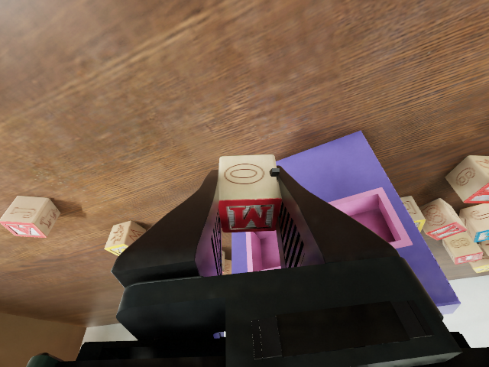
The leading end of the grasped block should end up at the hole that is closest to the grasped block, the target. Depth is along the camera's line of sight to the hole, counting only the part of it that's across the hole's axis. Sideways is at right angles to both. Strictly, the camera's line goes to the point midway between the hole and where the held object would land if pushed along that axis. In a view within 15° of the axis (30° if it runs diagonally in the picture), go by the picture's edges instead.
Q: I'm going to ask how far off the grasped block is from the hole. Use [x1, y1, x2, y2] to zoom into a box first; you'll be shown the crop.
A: [170, 120, 330, 280]
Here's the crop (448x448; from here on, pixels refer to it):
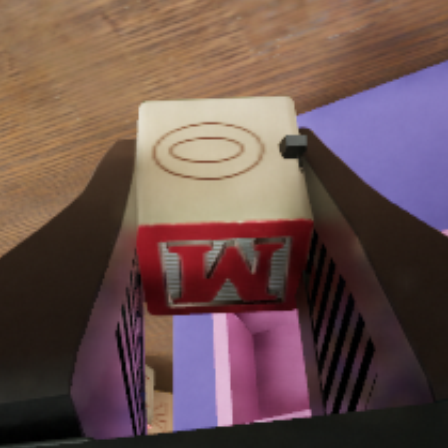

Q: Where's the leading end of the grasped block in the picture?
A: (220, 250)

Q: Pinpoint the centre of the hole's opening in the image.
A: (288, 347)

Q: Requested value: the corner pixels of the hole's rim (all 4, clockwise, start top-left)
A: (225, 306), (339, 274), (363, 397), (232, 426)

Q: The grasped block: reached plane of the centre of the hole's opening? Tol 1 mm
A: no

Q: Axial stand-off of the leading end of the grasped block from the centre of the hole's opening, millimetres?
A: 37.5 mm

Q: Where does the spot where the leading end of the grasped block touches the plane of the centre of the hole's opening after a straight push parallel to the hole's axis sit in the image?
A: (285, 325)

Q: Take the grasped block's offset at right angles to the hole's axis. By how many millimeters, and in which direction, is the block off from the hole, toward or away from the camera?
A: 5.1 mm away from the camera

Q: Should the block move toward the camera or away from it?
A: toward

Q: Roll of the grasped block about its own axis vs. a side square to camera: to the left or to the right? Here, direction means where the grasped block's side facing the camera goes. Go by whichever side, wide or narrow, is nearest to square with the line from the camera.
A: right

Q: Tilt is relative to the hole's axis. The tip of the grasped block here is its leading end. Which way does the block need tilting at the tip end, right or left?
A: Right

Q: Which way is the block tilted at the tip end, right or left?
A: Left
